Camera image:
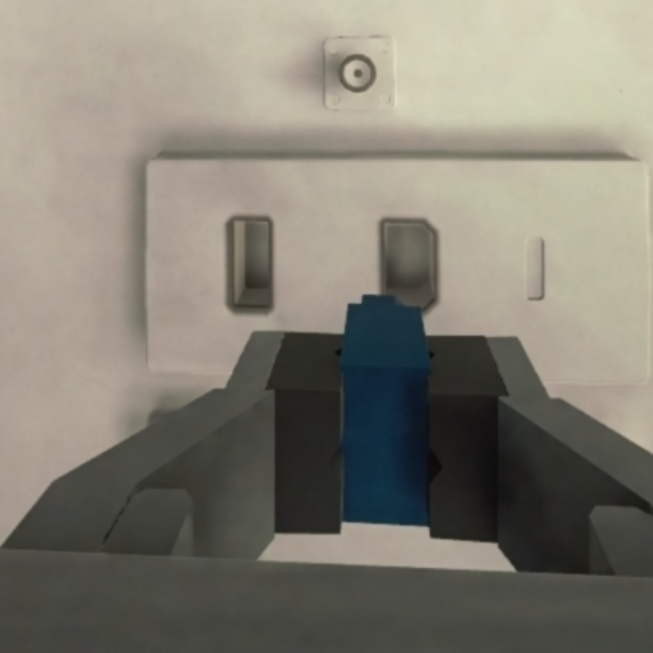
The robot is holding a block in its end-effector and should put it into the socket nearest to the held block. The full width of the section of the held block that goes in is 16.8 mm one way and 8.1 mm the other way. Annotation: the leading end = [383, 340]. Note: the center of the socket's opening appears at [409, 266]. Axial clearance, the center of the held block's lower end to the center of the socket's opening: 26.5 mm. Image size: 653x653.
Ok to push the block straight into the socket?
No. Shift the block 6 mm right and 3 mm closer to the camera. Then slide it straight in.
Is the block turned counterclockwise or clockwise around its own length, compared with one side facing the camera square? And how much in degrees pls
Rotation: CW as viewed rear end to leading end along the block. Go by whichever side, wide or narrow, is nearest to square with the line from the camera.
clockwise, 1°
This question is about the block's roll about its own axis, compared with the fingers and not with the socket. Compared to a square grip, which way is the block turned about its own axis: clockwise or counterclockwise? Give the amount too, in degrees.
0°
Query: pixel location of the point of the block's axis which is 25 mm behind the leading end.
[385, 442]
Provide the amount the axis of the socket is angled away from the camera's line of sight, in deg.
21°
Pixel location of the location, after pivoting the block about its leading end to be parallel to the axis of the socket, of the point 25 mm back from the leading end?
[383, 437]
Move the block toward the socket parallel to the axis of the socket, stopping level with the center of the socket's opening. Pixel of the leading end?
[383, 281]
